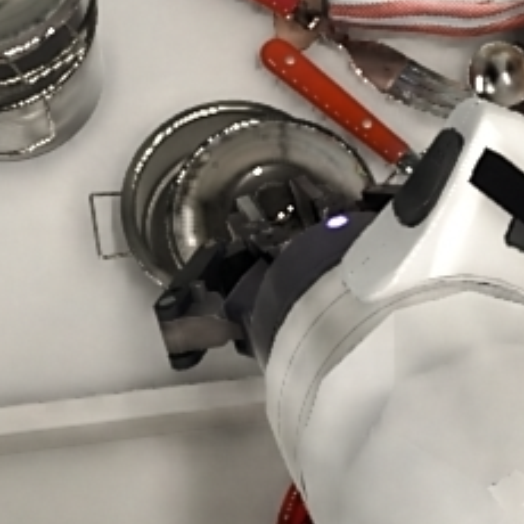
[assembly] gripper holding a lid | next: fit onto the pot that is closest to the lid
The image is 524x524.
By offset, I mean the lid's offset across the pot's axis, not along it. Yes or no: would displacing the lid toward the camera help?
No
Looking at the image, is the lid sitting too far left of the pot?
No
